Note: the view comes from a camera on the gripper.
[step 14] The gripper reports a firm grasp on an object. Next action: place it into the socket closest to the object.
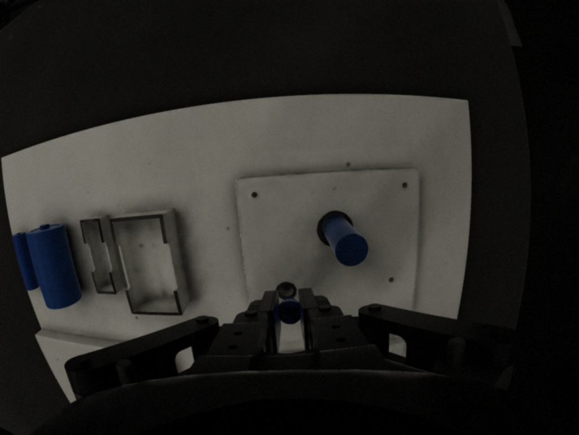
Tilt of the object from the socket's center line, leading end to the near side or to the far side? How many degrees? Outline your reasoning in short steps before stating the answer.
Leading end at [289, 303]
20 mm back along its center line: [289, 309]
If it were straight, that would be at [290, 320]
The difference has a component of 9.9 px to the near side
At about 1.57 px/mm, that's 9.9 / 1.57 = 6.3 mm
Its back end leans asin(6.3 / 20) = 18° that way, so its leading end points to the far side
=> far side, 18 deg
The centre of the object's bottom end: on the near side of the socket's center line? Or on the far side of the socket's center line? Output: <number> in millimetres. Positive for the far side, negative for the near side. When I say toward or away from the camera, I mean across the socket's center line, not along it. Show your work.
Leading end at [289, 303], socket at [286, 290]
Gap along the axis ≈ 9.8 mm
Pushed straight in, it lands at [289, 295]
Its miss has a component of 4.8 px to the far side
Scale that way ≈ 1.4 px/mm
Offset = 4.8 / 1.4 = 3.4 mm
=> 3.4
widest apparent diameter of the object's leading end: 13 px
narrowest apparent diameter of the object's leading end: 13 px
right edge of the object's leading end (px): [296, 302]
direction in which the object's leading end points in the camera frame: [0.00, 0.12, 0.99]
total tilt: 18 deg
